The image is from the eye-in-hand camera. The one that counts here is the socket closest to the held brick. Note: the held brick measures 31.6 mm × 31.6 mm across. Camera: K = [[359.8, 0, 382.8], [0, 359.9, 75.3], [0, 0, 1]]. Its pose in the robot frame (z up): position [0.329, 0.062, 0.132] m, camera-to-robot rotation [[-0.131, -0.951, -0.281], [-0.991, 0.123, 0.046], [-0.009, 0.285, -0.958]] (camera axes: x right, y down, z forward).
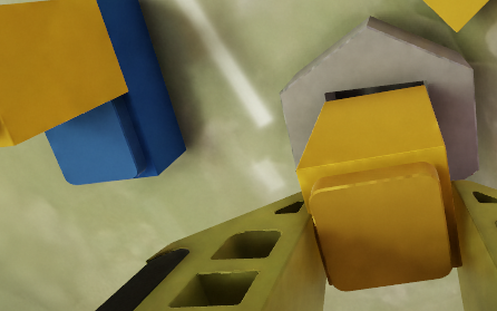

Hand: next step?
Roll the held brick 2.8° clockwise, as seen from its tail end. Then push it straight in.
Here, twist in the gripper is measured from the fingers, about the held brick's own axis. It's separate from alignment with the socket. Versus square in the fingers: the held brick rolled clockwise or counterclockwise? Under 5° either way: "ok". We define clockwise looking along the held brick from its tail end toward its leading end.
Counterclockwise
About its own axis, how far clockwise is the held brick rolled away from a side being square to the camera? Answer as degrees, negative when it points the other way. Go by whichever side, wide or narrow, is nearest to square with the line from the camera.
-10.4
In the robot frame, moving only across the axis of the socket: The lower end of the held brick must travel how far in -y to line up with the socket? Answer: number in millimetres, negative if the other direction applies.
-0.3
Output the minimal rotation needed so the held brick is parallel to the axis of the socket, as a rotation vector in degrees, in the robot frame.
[0, 1, 0]
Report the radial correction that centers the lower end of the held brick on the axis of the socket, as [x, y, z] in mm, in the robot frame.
[0.4, 0.3, 0.0]
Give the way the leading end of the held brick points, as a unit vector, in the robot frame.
[0.02, 0.01, -1.00]
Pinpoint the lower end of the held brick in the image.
(383, 138)
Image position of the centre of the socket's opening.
(382, 133)
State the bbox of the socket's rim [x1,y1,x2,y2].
[324, 80, 436, 182]
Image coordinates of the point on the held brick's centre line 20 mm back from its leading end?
(383, 173)
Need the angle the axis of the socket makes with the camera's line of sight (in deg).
25.7
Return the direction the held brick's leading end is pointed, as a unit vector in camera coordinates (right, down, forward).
[0.00, -0.30, 0.95]
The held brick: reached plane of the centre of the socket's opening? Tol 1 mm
No
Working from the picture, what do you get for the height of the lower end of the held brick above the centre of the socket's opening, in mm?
3.2
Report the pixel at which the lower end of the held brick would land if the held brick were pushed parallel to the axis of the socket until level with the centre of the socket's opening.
(383, 134)
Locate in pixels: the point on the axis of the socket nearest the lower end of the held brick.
(382, 138)
